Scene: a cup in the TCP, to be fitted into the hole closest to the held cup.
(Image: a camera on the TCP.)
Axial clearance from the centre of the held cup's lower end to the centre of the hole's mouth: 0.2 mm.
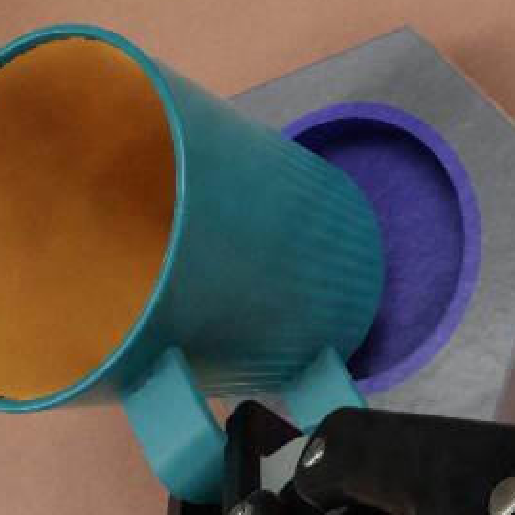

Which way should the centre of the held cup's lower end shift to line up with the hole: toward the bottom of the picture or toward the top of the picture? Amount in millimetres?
11.7 mm up

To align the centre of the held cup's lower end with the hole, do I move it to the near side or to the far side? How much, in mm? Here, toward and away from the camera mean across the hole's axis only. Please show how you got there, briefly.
Leading end at [280, 272], hole at [338, 246]
Gap along the axis ≈ 0.2 mm
Pushed straight in, it lands at [280, 272]
Its miss has a component of 48.7 px to the far side
Scale that way ≈ 2.98 px/mm
Offset = 48.7 / 2.98 = 16.3 mm
=> 16.3 mm to the near side
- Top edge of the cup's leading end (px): [312, 158]
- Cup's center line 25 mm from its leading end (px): [230, 259]
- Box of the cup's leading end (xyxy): [186, 157, 386, 392]
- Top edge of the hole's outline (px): [374, 118]
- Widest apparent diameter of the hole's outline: 267 px
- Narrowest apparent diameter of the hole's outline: 230 px
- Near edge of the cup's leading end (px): [381, 303]
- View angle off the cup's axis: 33°
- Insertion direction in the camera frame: [0.53, 0.22, 0.82]
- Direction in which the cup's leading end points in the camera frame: [0.53, 0.21, 0.82]
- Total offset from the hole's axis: 20.1 mm
